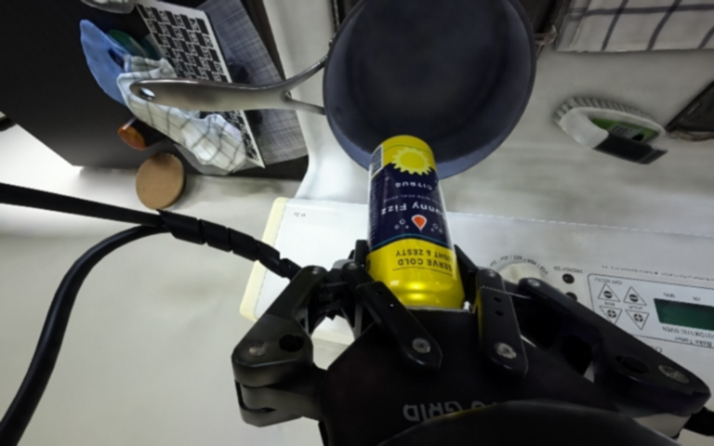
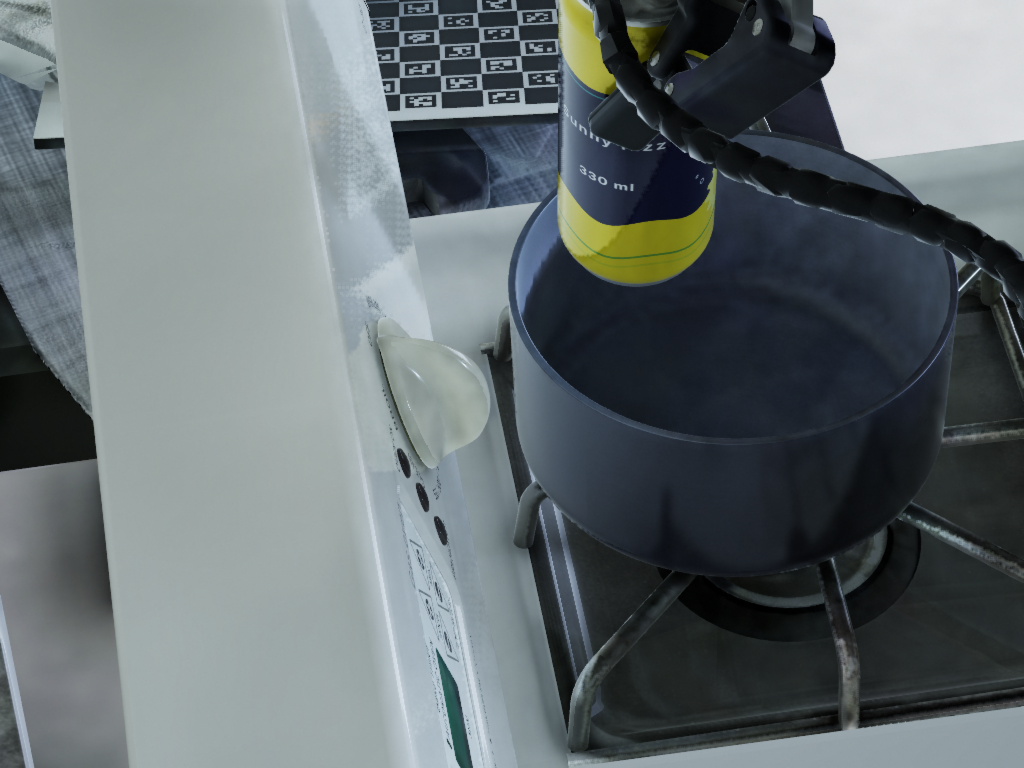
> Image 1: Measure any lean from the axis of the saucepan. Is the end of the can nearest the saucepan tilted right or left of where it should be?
left

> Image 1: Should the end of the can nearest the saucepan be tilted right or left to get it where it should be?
right

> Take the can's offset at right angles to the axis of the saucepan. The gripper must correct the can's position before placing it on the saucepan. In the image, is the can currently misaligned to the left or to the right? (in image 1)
To the left

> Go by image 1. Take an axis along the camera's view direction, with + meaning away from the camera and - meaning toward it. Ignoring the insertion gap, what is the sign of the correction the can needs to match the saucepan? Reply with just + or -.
-

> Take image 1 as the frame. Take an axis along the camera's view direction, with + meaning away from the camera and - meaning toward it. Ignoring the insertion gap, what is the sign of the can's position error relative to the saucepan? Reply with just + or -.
+
